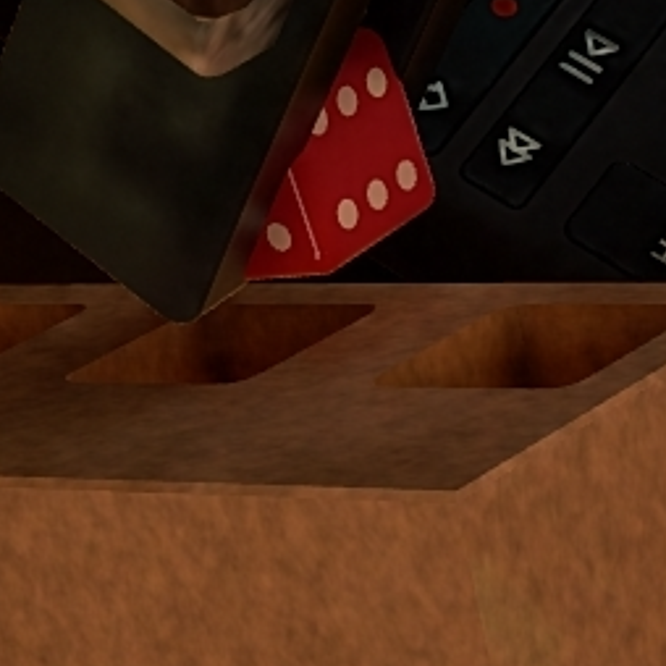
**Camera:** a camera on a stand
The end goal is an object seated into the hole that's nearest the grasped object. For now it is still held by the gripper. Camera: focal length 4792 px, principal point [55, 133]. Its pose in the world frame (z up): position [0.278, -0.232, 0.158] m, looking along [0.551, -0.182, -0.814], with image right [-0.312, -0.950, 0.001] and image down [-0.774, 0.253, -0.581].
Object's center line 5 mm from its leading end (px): [295, 182]
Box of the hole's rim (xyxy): [53, 303, 388, 384]
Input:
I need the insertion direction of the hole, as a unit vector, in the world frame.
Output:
[-0.69, 0.00, -0.72]
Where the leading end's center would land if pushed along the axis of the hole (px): [333, 325]
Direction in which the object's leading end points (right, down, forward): [0.31, 0.92, 0.22]
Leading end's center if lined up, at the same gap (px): [204, 265]
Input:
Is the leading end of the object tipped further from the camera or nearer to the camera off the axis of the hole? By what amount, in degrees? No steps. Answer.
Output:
1 deg further
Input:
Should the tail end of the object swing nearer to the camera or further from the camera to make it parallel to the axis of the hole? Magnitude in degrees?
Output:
1 deg further
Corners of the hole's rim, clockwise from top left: [53, 382], [203, 303], [388, 303], [239, 384]
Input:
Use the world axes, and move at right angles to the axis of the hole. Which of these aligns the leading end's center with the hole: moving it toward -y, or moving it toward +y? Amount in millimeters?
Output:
7.5 mm +y
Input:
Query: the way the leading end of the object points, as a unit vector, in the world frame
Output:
[-0.69, -0.10, -0.72]
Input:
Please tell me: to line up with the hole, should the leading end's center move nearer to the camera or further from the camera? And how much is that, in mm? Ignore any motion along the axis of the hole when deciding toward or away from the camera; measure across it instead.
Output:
1.8 mm further
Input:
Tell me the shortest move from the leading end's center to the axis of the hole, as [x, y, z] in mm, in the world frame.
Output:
[2.5, 7.5, -2.4]
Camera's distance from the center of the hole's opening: 34.2 cm
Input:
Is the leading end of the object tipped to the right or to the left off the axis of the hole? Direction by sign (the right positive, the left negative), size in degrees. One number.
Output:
6
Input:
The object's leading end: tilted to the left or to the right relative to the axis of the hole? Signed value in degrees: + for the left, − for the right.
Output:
-6
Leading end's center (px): [316, 247]
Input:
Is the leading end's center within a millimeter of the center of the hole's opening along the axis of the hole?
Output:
No
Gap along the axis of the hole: 5.8 mm
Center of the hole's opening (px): [221, 342]
